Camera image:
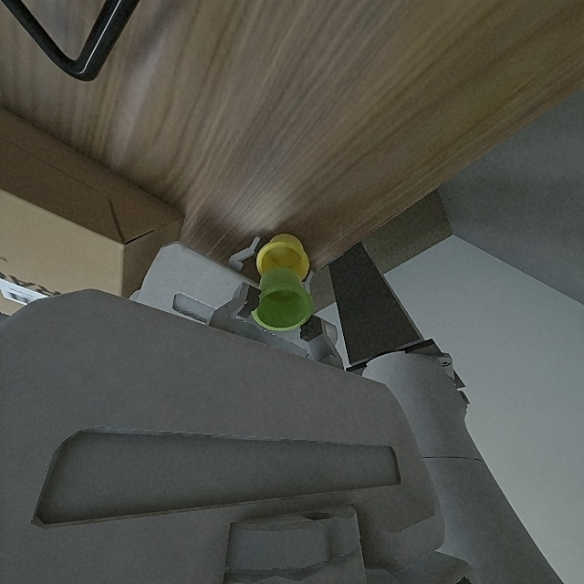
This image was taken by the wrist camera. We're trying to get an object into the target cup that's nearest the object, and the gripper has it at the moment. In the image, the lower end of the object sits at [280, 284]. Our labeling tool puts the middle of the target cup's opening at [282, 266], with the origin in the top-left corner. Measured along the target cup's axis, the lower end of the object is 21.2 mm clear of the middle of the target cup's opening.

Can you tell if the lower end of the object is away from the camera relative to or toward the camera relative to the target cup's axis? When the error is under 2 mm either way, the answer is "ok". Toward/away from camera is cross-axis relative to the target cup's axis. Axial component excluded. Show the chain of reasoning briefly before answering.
Leading end at [280, 284], target cup at [282, 266]
Gap along the axis ≈ 21.2 mm
Pushed straight in, it lands at [282, 272]
Its miss has a component of 5.7 px away from the camera
Scale that way ≈ 0.81 px/mm
Offset = 5.7 / 0.81 = 7.0 mm
Final answer: away
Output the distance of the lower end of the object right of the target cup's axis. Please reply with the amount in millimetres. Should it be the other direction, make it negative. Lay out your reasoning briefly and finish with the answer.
Leading end at [280, 284], target cup at [282, 266]
Gap along the axis ≈ 21.2 mm
Pushed straight in, it lands at [282, 272]
Its miss has a component of 1.2 px right
Scale that way ≈ 0.95 px/mm
Offset = 1.2 / 0.95 = 1.3 mm
Final answer: 1.3
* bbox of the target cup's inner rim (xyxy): [261, 246, 303, 283]
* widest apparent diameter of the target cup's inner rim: 43 px
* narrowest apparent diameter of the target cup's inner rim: 37 px
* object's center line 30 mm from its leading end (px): [282, 304]
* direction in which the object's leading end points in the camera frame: [-0.10, -0.61, 0.78]
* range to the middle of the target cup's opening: 18.3 cm
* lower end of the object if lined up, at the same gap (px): [280, 278]
